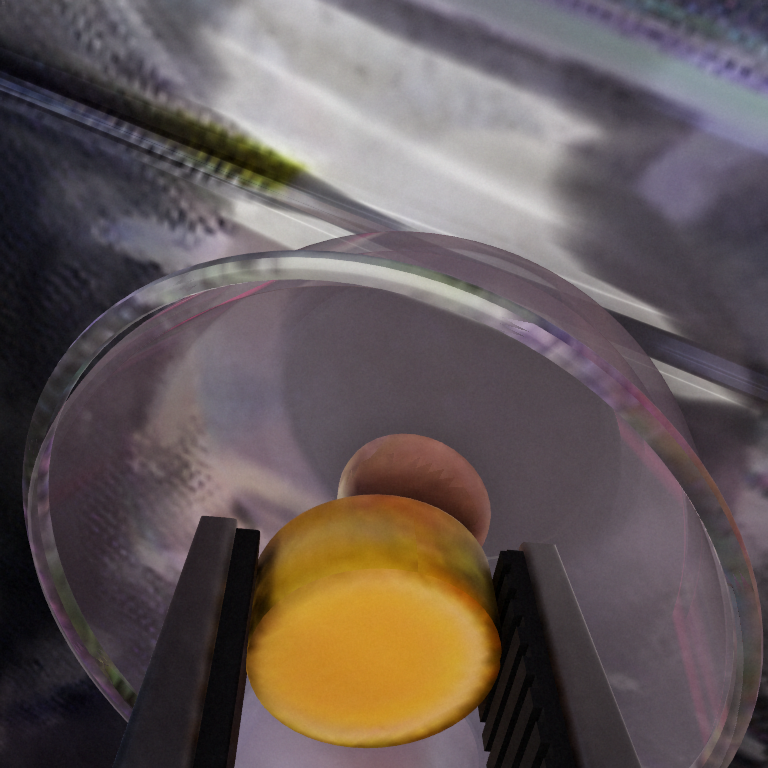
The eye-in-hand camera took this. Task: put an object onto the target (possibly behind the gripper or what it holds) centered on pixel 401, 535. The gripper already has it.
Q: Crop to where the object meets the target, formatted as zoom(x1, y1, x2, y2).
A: zoom(190, 370, 520, 700)
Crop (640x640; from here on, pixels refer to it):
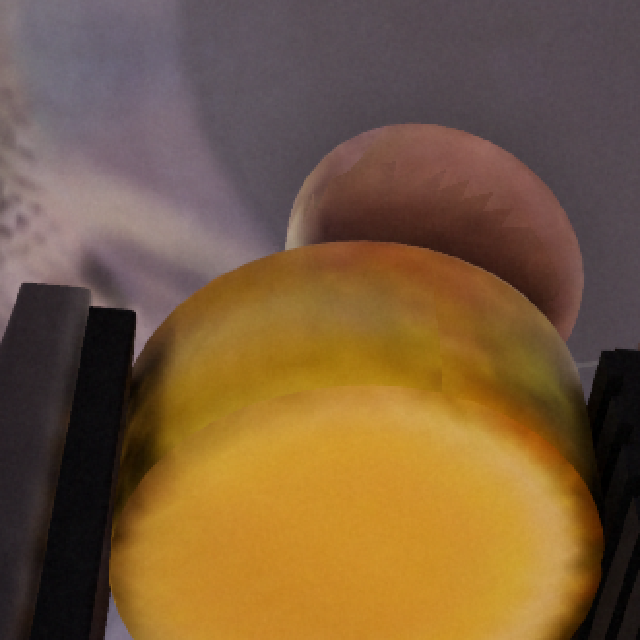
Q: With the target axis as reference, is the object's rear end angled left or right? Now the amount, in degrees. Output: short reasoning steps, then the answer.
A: Leading end at (352, 415)
10 mm back along its center line: (352, 521)
If it were straight, that would be at (304, 515)
The difference has a component of 46.6 px right
At about 15.48 px/mm, that's 46.6 / 15.48 = 3.0 mm
Its rear end leans asin(3.0 / 10) = 17° that way, so its leading end points left
Final answer: Right, 17°
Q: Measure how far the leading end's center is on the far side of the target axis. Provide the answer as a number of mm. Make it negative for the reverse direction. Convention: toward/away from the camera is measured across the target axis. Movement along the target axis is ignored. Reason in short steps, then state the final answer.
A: Leading end at (352, 415), target at (409, 321)
Gap along the axis ≈ 11.9 mm
Pushed straight on, it lands at (400, 315)
Its miss has a component of 1.8 px toward the camera
Scale that way ≈ 10.01 px/mm
Offset = 1.8 / 10.01 = 0.2 mm
Final answer: -0.2
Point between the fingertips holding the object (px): (352, 441)
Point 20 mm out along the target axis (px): (323, 502)
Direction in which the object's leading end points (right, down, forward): [-0.02, -0.48, 0.88]
